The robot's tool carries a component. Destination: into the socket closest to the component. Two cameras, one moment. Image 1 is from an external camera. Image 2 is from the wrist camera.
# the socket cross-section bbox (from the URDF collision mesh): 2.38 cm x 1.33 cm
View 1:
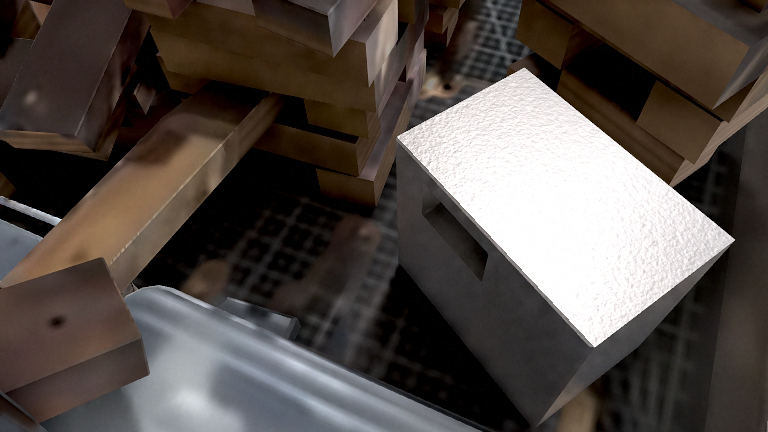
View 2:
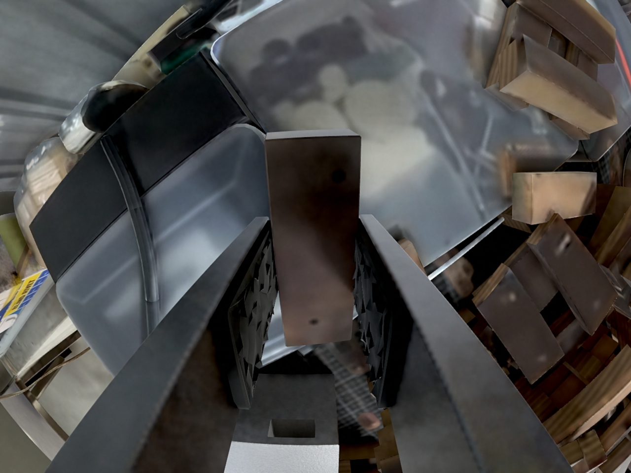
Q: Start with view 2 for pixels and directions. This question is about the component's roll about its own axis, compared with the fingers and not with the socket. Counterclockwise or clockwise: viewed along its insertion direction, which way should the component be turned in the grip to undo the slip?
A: It should be turned clockwise in the grip.
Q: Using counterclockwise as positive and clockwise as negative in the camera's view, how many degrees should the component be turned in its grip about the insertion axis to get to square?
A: -7.2°
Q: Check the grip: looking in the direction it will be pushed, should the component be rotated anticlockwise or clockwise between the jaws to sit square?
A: It should be rotated clockwise between the jaws.
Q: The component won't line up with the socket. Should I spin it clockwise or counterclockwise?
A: Spin it 7.1° clockwise.
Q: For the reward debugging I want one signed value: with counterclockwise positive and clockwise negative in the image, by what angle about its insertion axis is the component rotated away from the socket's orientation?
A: 7.1°
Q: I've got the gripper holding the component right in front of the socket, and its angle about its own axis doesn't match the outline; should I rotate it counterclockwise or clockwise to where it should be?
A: Rotate it 7.1° clockwise.
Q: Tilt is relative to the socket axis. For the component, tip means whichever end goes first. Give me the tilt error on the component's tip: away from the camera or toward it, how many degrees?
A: Away from the camera, 16.4°
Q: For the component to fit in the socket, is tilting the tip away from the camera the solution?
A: No
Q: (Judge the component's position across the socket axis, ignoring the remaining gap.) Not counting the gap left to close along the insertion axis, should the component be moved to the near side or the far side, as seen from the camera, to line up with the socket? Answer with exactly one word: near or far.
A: far
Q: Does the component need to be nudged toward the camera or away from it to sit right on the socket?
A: Away from it
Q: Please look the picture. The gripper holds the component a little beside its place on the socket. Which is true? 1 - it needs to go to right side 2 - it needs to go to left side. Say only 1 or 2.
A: 2
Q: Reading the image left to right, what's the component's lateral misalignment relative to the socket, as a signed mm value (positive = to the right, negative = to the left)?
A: +13 mm
